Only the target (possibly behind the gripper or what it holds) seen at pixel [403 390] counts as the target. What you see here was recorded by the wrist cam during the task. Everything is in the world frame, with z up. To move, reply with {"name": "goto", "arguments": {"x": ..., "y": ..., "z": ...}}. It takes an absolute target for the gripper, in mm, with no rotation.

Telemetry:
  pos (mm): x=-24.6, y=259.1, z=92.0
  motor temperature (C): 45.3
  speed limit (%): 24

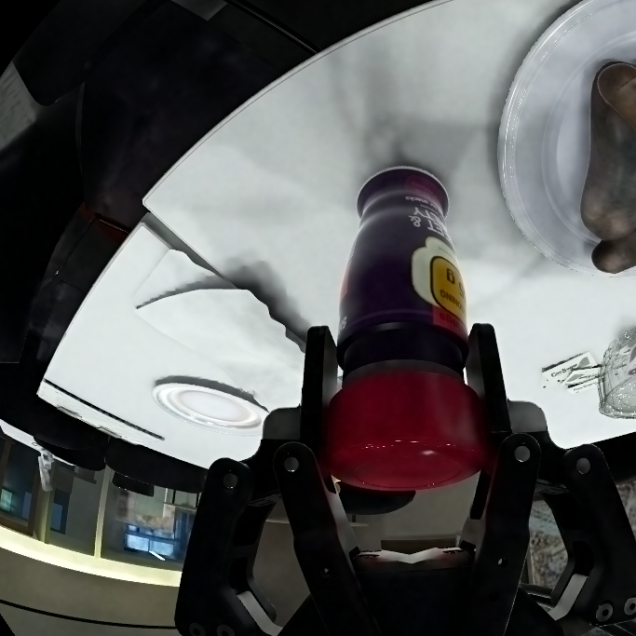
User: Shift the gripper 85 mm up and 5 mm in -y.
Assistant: {"name": "goto", "arguments": {"x": -24.6, "y": 254.1, "z": 177.0}}
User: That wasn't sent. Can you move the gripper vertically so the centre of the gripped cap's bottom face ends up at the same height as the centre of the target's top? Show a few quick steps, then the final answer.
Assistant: Now at x=-24.6, y=259.1, z=92.0
Move by x=0.0, y=0.0, z=-8.2
x: -24.6 + 0.0 = -24.6
y: 259.1 + 0.0 = 259.1
z: 92.0 - 8.2 = 83.8
So: {"name": "goto", "arguments": {"x": -24.6, "y": 259.1, "z": 83.8}}
